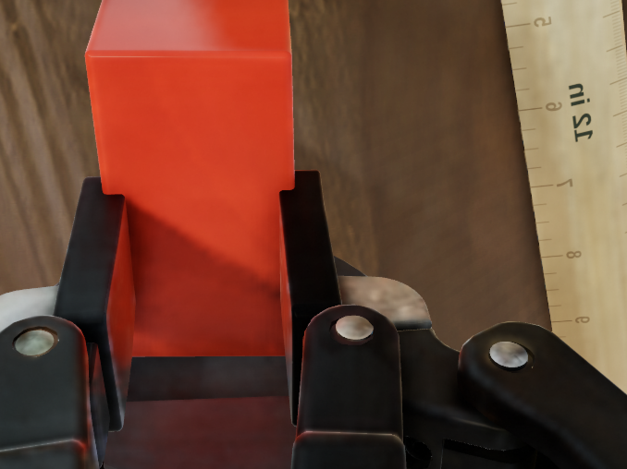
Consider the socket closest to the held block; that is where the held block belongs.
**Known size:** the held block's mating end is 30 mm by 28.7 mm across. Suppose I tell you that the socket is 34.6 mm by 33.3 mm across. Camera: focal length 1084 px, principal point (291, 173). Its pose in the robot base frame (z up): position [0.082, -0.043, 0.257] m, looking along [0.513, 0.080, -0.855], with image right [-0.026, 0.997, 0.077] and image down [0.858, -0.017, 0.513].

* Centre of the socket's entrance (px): (215, 337)
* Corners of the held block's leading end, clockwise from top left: (138, 259), (293, 259), (298, 358), (122, 359)
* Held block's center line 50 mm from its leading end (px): (207, 53)
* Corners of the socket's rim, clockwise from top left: (127, 287), (298, 282), (314, 394), (118, 402)
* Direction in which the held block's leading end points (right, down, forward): [-0.02, 0.86, 0.52]
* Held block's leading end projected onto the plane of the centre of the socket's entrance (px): (214, 354)
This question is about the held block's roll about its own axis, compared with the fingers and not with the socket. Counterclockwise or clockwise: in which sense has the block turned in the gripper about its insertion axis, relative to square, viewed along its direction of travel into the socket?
Clockwise
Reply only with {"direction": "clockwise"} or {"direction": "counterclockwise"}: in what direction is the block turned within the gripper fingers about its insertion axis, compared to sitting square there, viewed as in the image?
{"direction": "clockwise"}
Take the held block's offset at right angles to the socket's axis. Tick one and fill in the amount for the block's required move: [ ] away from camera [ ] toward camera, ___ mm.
Away from camera, 4.9 mm
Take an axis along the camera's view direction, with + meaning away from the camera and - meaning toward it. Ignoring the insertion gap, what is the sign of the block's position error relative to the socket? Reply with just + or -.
-
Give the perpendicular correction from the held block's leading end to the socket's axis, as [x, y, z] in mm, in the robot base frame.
[0.0, 0.2, -4.9]
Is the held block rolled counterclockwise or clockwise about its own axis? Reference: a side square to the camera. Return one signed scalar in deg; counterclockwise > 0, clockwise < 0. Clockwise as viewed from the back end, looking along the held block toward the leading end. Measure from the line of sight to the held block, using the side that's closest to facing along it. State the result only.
-3
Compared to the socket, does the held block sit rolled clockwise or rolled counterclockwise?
Clockwise
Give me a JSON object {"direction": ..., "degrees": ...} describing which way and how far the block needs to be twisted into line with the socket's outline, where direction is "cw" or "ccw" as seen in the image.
{"direction": "ccw", "degrees": 3}
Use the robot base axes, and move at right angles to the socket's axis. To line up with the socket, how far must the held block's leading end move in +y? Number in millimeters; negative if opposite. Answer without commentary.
0.2
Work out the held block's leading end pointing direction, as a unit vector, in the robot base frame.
[1.00, 0.01, 0.00]
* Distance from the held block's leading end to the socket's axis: 4.9 mm
